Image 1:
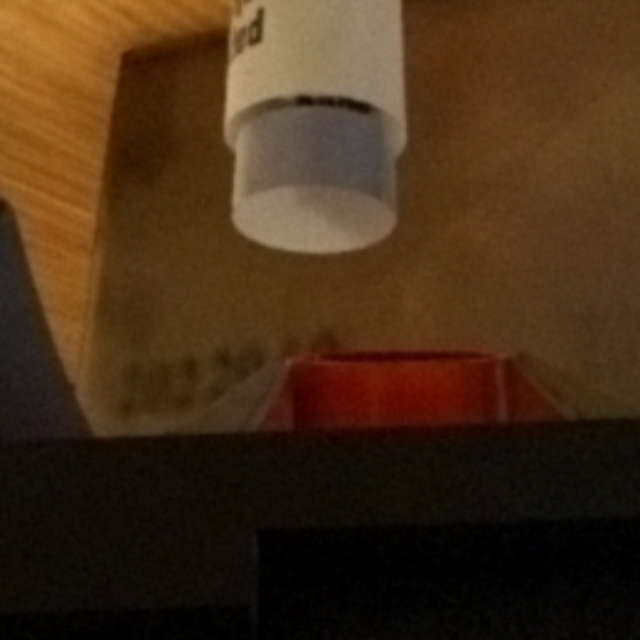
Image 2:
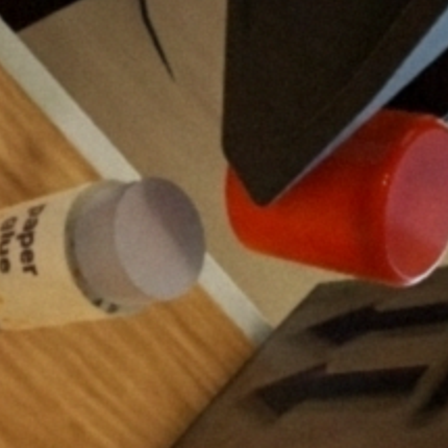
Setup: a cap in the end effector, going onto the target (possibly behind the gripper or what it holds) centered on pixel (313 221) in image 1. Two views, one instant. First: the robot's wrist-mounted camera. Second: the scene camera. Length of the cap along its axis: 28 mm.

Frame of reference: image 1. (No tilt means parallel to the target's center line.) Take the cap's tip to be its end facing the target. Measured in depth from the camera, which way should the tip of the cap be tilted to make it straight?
Away from the camera
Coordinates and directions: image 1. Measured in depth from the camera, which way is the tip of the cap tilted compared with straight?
Toward the camera
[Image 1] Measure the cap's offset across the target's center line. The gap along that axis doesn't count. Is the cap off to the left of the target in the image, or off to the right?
It's off to the right.
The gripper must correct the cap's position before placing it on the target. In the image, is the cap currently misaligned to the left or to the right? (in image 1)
To the right
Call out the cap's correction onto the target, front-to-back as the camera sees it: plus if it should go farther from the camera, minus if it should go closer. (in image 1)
+6.6 mm
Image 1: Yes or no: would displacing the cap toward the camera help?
No
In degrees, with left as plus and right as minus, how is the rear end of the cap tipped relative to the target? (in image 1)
-2°
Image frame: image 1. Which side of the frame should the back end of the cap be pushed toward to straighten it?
Left
